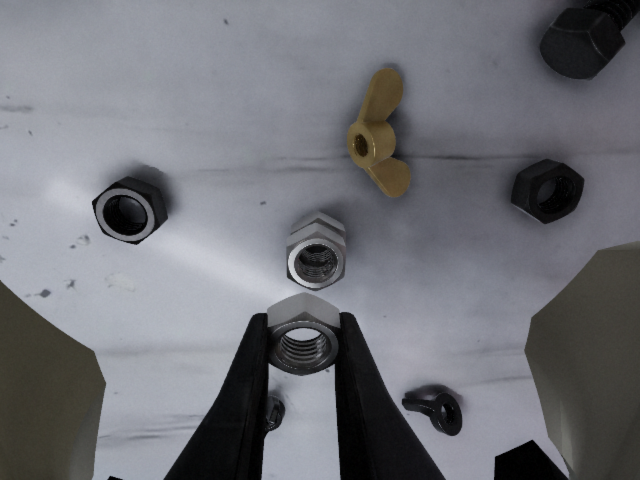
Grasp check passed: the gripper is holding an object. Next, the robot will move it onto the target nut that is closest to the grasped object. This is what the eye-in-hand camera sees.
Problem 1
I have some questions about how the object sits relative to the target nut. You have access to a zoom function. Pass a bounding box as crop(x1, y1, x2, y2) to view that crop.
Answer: crop(200, 170, 400, 370)
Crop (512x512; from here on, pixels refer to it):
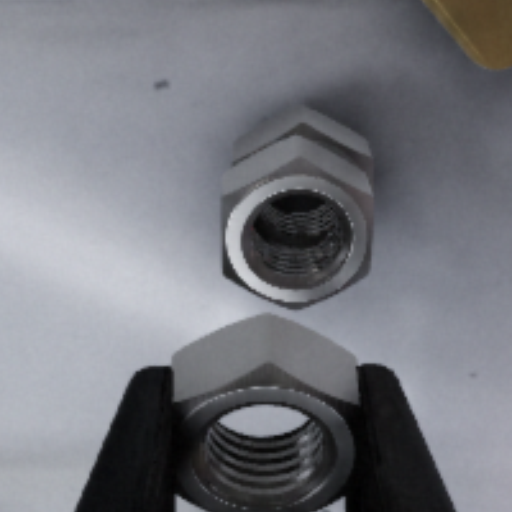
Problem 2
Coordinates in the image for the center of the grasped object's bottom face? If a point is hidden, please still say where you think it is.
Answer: x=263, y=389
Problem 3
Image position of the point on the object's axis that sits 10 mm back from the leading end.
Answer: x=264, y=445
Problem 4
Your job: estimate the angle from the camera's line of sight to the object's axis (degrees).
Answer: 41
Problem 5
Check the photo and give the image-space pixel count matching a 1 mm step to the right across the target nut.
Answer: 6.5
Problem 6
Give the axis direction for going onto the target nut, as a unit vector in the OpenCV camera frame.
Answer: [-0.06, -0.38, 0.92]
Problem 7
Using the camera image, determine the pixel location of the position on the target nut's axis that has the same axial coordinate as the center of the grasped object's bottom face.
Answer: x=307, y=332
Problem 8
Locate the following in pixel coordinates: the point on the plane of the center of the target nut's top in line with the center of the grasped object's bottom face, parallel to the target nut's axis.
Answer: x=260, y=289
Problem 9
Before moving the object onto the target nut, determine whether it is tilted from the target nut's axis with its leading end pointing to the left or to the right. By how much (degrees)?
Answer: 1 degree right
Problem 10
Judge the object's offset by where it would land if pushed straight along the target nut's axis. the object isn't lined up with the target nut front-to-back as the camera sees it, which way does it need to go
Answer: forward, toward the camera
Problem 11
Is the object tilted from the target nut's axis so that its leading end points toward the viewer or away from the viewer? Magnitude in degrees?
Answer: 6 degrees toward
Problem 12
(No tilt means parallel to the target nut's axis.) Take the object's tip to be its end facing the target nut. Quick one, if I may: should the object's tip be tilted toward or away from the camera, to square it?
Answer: Away
